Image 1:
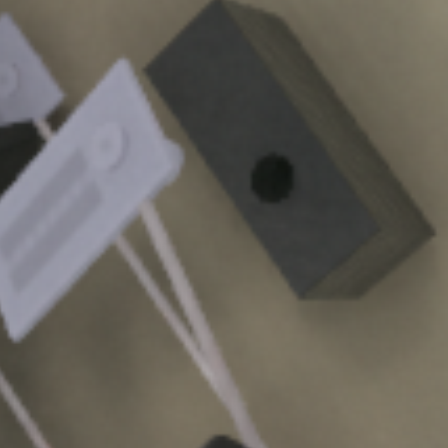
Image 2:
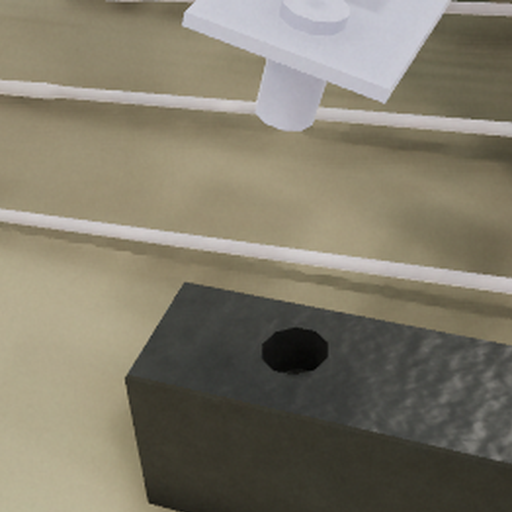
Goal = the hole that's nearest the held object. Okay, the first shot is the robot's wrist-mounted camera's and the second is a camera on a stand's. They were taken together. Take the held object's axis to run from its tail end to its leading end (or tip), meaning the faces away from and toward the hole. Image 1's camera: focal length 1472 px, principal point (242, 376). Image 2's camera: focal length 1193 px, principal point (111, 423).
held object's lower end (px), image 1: (167, 162)
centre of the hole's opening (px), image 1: (272, 178)
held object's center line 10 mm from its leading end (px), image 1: (116, 148)
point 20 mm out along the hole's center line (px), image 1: (212, 170)
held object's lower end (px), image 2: (284, 113)
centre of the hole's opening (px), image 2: (294, 350)
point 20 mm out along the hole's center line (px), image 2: (288, 217)
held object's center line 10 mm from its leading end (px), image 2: (310, 22)
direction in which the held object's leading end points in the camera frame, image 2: [-0.14, 0.67, 0.73]
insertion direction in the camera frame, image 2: [0.14, 0.68, 0.72]
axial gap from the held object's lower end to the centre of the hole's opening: 33 mm
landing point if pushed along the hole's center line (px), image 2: (295, 352)
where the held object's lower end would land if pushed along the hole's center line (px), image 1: (273, 176)
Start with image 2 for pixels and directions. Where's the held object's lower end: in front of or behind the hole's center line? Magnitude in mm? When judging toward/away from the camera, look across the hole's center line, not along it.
0 mm
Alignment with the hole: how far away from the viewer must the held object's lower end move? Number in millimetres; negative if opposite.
0
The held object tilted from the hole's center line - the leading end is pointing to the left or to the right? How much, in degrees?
left, 16.6°
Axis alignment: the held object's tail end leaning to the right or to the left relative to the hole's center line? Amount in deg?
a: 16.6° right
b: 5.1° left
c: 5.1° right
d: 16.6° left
a
